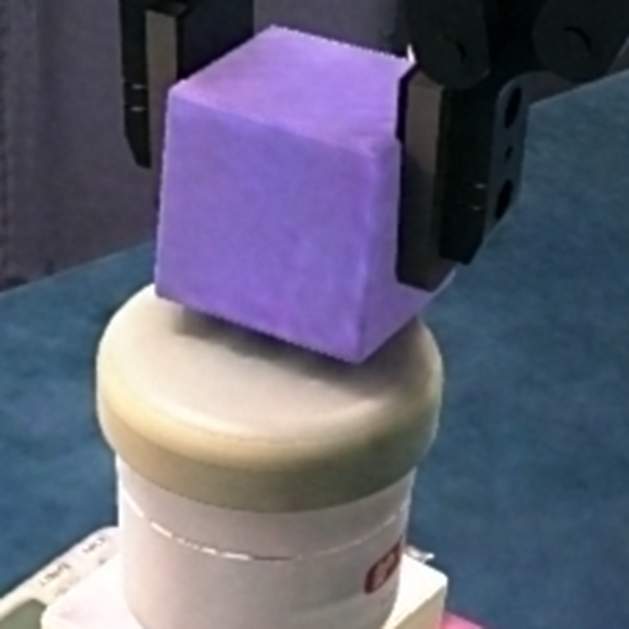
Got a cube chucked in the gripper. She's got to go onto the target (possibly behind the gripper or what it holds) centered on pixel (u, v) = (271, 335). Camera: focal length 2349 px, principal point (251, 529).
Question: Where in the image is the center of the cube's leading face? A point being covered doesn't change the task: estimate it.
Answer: (302, 290)
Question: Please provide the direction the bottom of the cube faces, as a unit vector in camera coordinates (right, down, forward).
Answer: [-0.09, 0.84, 0.54]
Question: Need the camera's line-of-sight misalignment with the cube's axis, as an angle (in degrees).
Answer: 63.6°
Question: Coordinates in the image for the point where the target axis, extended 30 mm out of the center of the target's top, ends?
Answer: (279, 168)
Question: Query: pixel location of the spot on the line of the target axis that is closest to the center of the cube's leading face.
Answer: (272, 318)
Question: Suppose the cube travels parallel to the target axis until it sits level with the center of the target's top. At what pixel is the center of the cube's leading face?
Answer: (301, 306)
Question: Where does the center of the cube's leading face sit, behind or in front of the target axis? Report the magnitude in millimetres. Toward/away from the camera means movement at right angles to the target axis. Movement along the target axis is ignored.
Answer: behind, 8.8 mm
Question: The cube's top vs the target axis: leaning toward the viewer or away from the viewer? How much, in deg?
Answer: away, 5.7°
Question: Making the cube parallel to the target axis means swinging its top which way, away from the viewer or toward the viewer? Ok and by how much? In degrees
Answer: toward, 5.7°
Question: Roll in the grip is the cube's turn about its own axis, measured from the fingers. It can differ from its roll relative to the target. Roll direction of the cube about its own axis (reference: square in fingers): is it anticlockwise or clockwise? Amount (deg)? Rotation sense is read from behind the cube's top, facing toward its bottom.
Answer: anticlockwise, 0.6°
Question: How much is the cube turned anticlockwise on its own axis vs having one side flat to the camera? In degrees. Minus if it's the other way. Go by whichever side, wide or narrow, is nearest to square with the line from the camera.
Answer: -22.9
